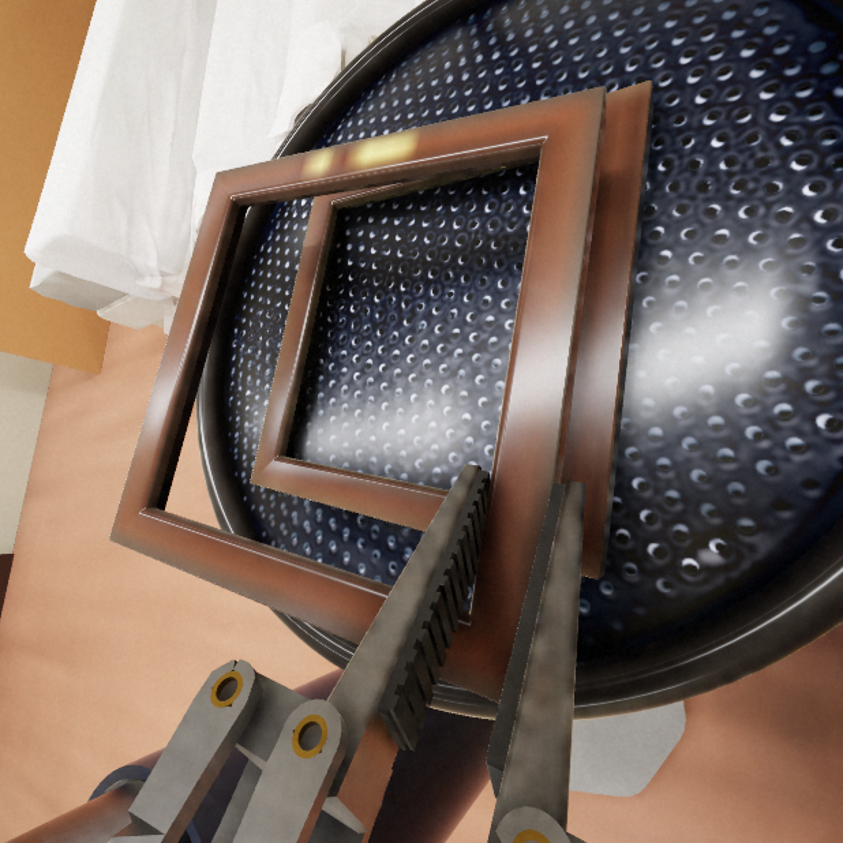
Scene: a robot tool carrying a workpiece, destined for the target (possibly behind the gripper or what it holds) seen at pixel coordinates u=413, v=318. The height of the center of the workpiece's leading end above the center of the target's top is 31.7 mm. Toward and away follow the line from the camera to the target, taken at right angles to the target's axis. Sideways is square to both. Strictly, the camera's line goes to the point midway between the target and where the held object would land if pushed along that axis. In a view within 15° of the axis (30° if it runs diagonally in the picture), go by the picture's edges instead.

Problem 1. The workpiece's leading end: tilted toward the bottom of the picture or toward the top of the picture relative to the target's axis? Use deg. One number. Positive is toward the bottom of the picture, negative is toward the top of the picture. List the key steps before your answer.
Leading end at [338, 361]
10 mm back along its center line: [323, 353]
If it were straight, that would be at [321, 354]
The difference has a component of 1.9 px toward the top of the picture
At about 2.62 px/mm, that's 1.9 / 2.62 = 0.7 mm
Its tail end leans asin(0.7 / 10) = 4° that way, so its leading end points toward the bottom of the picture
Answer: 4
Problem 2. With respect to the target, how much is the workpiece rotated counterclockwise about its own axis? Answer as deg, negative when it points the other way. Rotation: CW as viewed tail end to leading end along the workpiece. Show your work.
Across its leading end, its midline runs from [286, 596] to [382, 164]
Matched to the target, that would run from [286, 596] to [383, 164]
So it's rolled about 0°
Answer: 0
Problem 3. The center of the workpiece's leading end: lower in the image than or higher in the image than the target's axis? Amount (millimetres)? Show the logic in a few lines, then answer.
Leading end at [338, 361], target at [413, 318]
Gap along the axis ≈ 31.7 mm
Pushed straight on, it lands at [384, 382]
Its miss has a component of 69.8 px toward the bottom of the picture
Scale that way ≈ 2.19 px/mm
Offset = 69.8 / 2.19 = 31.9 mm
Answer: lower, 31.9 mm
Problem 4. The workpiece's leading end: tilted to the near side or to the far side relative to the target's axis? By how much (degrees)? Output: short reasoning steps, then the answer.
Leading end at [338, 361]
10 mm back along its center line: [323, 353]
If it were straight, that would be at [321, 354]
The difference has a component of 1.8 px to the near side
At about 1.84 px/mm, that's 1.8 / 1.84 = 1.0 mm
Its tail end leans asin(1.0 / 10) = 6° that way, so its leading end points to the far side
Answer: far side, 6°
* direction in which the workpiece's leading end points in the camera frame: [0.42, 0.23, 0.88]
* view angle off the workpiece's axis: 39°
